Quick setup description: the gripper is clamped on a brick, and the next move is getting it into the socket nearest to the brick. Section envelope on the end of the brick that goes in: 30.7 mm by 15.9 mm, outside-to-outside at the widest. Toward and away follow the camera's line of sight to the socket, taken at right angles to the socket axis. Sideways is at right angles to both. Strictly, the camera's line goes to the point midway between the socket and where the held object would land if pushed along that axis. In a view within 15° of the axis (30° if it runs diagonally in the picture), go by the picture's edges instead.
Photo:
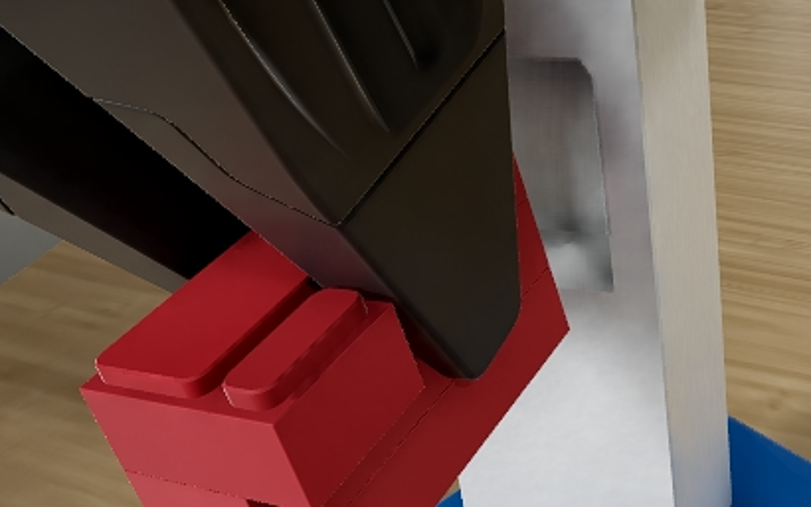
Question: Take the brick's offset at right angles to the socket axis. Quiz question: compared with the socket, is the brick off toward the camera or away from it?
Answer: Away from it
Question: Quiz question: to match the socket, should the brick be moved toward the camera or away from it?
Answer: Toward it
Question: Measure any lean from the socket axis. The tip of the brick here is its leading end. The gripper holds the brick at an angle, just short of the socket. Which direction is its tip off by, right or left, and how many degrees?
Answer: Right, 8.5 degrees
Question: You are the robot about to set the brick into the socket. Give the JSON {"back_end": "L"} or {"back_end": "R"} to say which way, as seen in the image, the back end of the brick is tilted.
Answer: {"back_end": "L"}
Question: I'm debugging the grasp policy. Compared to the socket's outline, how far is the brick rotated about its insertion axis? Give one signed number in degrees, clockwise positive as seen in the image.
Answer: -9.2°
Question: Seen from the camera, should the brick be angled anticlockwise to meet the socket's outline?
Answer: No
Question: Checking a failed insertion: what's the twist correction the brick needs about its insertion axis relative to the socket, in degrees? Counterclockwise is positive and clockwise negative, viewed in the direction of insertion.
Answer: -9.2°
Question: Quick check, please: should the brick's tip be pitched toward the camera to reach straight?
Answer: No
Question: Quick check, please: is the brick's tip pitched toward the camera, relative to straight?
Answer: Yes
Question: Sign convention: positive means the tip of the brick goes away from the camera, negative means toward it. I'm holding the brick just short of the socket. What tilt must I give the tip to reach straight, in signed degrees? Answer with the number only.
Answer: 8.4
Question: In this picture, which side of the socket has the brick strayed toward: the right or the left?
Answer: It has strayed toward the left.
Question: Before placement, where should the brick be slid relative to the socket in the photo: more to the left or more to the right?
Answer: It should be slid more to the right.
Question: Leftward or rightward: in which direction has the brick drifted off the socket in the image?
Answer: Leftward
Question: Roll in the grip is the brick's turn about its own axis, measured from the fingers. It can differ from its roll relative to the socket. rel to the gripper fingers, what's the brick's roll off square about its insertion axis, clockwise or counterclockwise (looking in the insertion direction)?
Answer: clockwise
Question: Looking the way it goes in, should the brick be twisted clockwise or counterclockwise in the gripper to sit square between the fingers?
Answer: It should be twisted counterclockwise in the gripper.
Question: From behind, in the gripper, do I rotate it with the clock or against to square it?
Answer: against
